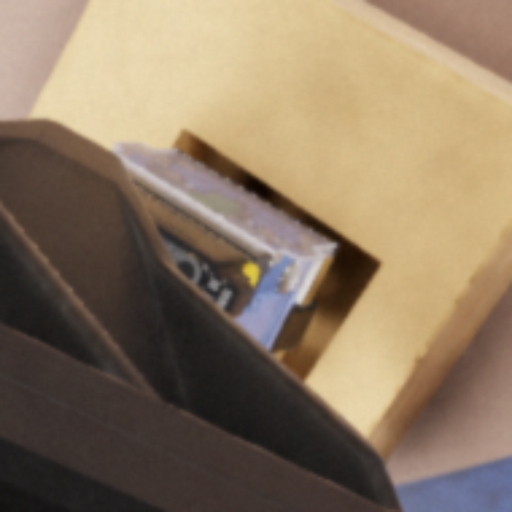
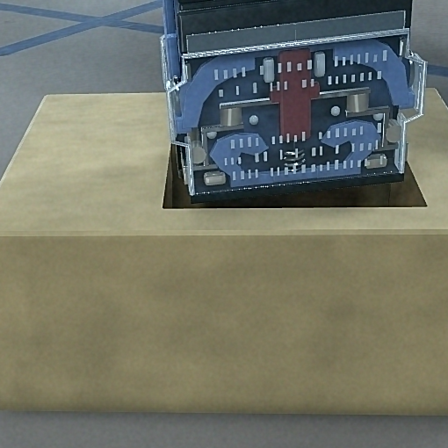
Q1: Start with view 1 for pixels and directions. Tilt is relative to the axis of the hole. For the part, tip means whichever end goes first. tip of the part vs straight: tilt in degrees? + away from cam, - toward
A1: -4°

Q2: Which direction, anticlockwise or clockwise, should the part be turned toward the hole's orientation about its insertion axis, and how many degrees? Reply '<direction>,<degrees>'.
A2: clockwise,5
